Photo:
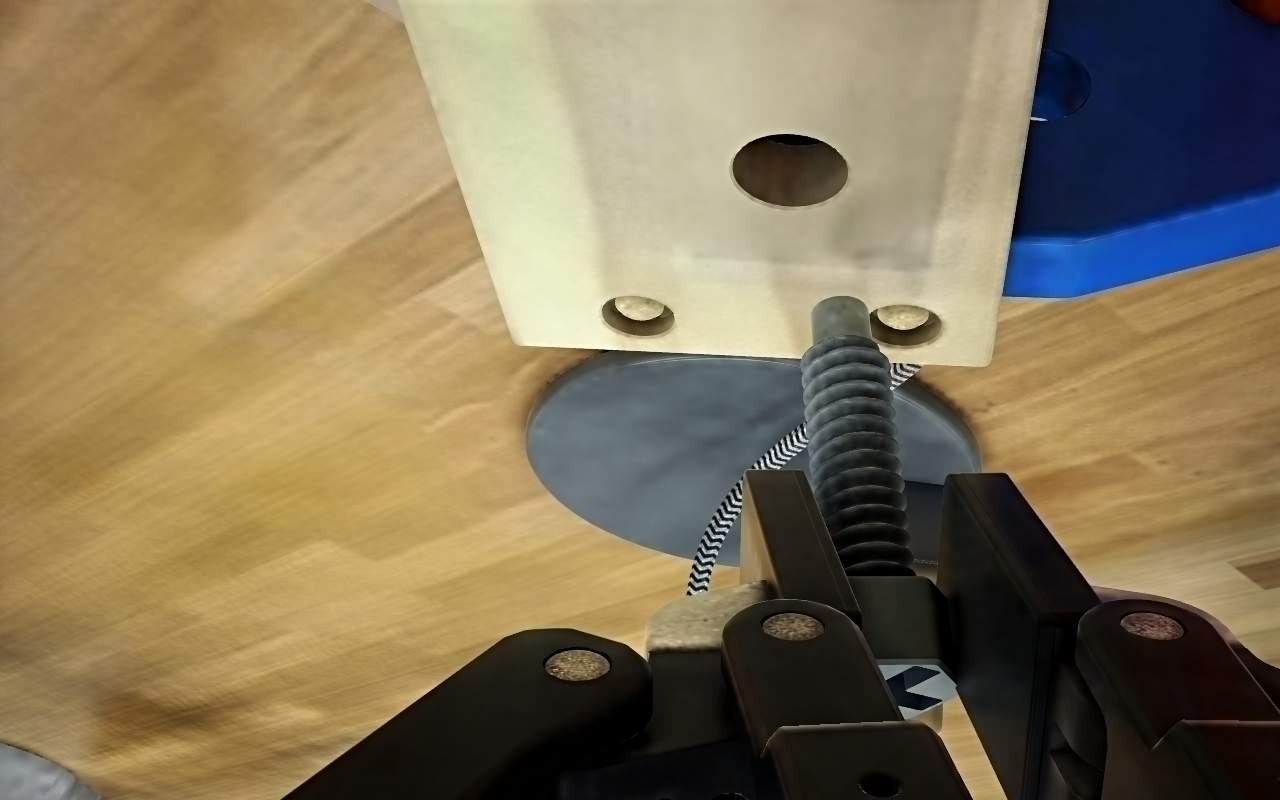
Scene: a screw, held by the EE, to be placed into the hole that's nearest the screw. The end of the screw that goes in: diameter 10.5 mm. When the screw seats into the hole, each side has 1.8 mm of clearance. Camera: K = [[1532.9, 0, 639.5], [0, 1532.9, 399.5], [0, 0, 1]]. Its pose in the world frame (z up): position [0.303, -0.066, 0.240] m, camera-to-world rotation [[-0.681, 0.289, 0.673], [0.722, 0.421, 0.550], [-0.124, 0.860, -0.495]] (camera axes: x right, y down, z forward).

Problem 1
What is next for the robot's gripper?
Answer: Swing the screw's back end 8° to the left, pivoting on its leading end. Shift the screw 7 mm to the left and 17 mm toward the viewer. Then guide it straight in.
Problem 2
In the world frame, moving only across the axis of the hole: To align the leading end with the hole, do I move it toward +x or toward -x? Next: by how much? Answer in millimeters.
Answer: 6 mm -x
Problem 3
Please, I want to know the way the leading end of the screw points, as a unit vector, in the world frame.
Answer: [0.12, -0.08, -0.99]
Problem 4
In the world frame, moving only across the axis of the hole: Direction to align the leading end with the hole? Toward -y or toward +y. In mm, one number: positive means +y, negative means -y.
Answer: -17
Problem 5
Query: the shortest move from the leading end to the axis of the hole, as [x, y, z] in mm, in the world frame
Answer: [-6.3, -17.3, 0.0]
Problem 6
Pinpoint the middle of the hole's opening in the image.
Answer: (789, 173)
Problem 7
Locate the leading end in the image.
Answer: (838, 310)
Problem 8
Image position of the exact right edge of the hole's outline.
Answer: (848, 177)
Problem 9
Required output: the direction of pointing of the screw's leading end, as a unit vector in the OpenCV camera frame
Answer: [-0.02, -0.85, 0.53]
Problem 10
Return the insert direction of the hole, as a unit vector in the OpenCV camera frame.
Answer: [0.12, -0.86, 0.49]
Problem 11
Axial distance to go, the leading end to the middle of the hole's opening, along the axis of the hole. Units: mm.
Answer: 8 mm
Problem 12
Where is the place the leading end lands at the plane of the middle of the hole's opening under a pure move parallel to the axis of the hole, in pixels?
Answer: (842, 258)
